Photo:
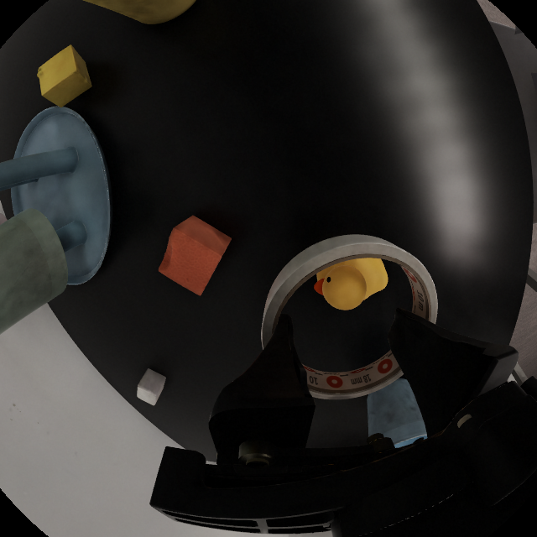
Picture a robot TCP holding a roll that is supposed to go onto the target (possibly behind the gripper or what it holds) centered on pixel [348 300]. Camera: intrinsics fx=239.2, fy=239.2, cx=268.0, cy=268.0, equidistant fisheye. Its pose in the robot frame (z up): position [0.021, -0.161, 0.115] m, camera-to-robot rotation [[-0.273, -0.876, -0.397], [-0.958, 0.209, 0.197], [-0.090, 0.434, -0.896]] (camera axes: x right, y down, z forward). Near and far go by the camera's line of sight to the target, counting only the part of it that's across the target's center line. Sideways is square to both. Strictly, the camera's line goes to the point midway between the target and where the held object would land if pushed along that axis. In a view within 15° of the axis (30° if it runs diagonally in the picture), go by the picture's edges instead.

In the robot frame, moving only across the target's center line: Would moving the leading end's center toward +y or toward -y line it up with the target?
-y
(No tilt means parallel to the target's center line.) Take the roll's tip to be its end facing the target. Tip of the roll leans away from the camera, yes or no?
Yes
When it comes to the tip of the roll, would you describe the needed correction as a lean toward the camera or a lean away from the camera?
Toward
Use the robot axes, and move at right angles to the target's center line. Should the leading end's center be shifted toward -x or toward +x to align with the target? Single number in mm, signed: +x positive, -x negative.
0
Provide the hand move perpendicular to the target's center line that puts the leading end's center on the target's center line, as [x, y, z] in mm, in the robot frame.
[-0.3, -3.4, 0.0]
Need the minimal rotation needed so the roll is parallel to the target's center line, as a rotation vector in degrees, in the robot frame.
[-4, -7, 0]
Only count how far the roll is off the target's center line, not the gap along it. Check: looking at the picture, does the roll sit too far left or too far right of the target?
Too far left
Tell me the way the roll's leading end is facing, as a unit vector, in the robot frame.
[-0.11, 0.07, -0.99]
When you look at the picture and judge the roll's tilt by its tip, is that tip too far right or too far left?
The tip is too far left.
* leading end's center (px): (348, 318)
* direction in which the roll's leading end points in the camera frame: [0.06, -0.32, 0.95]
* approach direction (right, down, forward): [0.09, -0.43, 0.90]
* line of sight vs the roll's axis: 34 degrees
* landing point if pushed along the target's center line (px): (343, 300)
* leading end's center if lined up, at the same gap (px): (354, 317)
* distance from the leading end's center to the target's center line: 3 mm
